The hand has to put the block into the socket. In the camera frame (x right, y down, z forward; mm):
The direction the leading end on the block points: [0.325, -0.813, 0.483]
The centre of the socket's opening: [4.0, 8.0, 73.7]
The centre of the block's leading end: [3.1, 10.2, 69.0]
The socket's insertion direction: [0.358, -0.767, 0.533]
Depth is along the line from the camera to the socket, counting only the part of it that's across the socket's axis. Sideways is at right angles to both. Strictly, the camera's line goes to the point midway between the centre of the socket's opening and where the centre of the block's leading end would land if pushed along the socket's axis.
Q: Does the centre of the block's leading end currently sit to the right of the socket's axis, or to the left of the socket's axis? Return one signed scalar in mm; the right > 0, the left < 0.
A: 0
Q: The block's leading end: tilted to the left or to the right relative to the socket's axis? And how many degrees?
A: left, 2°
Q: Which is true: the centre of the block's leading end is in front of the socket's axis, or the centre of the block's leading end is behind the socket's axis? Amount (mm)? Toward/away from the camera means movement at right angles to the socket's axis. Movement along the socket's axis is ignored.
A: in front, 3 mm
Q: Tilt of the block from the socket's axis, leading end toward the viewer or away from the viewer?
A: toward
